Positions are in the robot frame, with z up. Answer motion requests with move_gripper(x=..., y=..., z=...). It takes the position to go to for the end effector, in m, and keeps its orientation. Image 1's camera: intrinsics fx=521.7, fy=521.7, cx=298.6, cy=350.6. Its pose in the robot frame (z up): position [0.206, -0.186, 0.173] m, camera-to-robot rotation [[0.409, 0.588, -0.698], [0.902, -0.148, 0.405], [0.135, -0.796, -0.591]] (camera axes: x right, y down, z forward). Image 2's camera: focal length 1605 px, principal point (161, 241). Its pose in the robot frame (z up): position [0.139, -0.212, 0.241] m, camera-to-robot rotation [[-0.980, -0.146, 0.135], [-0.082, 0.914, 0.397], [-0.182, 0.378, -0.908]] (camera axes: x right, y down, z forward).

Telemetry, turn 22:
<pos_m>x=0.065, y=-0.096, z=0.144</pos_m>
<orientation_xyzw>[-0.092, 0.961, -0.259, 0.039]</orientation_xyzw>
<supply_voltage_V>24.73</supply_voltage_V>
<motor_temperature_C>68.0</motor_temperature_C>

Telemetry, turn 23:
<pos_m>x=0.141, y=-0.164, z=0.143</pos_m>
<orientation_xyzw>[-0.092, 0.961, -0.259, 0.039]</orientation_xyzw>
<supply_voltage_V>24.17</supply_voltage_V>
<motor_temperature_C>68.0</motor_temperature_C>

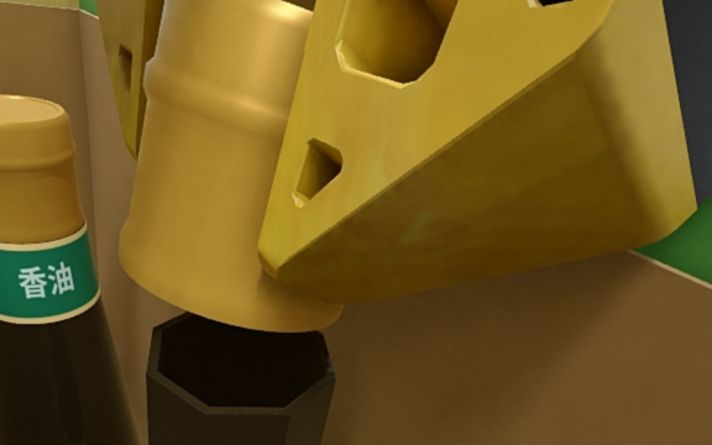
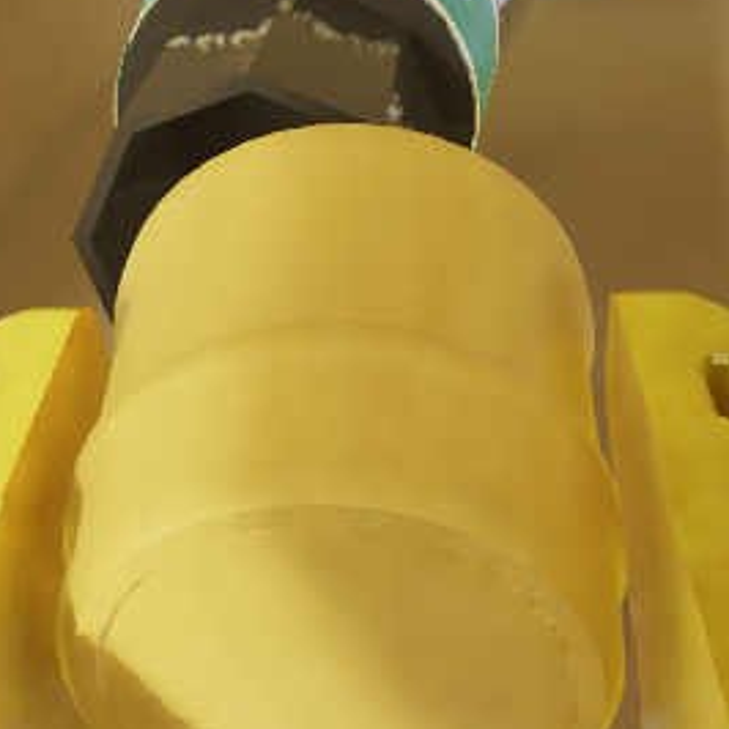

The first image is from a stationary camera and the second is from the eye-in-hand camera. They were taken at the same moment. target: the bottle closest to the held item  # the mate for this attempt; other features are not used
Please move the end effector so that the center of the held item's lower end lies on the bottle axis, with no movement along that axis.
move_gripper(x=0.150, y=-0.165, z=0.143)
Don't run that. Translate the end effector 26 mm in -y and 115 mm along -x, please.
move_gripper(x=0.026, y=-0.190, z=0.143)
